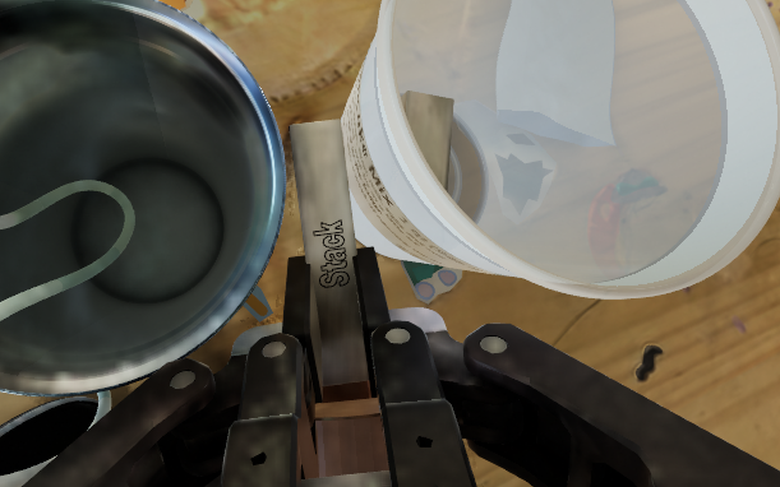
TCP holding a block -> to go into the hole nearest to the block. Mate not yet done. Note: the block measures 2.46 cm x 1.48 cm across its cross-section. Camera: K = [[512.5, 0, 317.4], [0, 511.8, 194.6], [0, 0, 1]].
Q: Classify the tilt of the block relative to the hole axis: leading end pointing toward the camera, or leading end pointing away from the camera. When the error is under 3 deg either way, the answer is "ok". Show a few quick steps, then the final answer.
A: If it were straight, the block would be seen about 80° from end-on
It's seen about 69° from end-on
Its rear end leans 80 - 69 = 11° toward the camera, so its leading end points away from the camera
Final answer: Away
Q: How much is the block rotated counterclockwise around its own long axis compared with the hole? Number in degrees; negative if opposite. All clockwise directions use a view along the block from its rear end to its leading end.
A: -3
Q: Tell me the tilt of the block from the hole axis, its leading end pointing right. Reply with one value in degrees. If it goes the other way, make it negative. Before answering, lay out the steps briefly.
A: Leading end at [343, 368]
50 mm back along its center line: [323, 208]
If it were straight, that would be at [330, 208]
The difference has a component of 6.6 px left
At about 3.18 px/mm, that's 6.6 / 3.18 = 2.1 mm
Its rear end leans asin(2.1 / 50) = 2° that way, so its leading end points right
Final answer: 2
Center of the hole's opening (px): [345, 389]
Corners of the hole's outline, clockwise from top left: [313, 383], [367, 377], [383, 397], [320, 403]
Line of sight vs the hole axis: 78 deg
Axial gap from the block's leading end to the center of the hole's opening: 6.2 mm
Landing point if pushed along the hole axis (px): [345, 389]
